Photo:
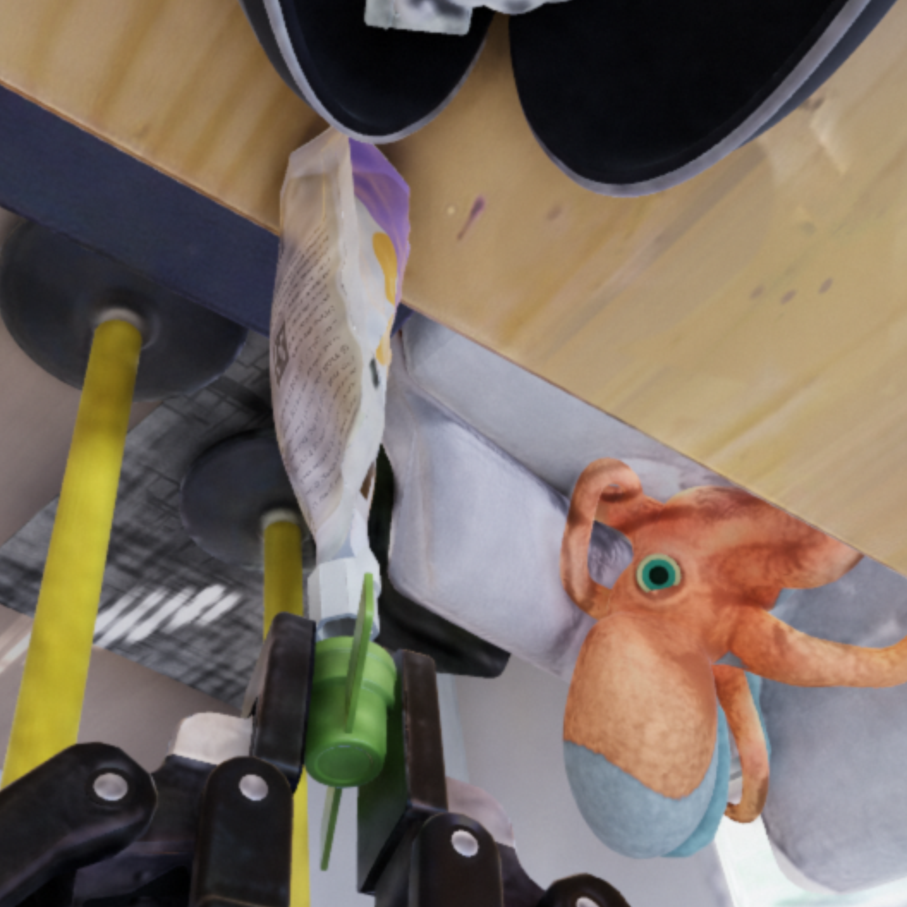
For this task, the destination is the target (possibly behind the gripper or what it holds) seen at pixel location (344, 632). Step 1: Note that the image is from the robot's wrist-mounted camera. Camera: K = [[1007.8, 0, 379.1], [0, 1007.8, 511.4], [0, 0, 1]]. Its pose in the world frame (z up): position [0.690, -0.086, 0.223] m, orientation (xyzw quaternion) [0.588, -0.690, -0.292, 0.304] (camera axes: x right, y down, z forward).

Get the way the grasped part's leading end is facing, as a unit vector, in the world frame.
[-0.18, -0.02, -0.98]
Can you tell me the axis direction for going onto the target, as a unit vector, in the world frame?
[0.00, 0.00, -1.00]
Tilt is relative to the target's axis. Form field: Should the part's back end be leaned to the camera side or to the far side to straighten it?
The back end should be leaned 10° to the far side.
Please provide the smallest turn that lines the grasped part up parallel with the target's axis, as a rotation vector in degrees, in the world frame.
[1, -10, 0]
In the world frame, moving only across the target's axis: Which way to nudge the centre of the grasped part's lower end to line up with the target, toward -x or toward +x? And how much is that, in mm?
0.4 mm +x
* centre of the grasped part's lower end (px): x=343, y=670
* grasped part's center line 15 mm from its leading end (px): x=344, y=740
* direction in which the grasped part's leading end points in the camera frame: [-0.04, -0.64, 0.77]
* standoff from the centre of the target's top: 7.5 mm
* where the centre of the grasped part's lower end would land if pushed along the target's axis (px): x=341, y=634
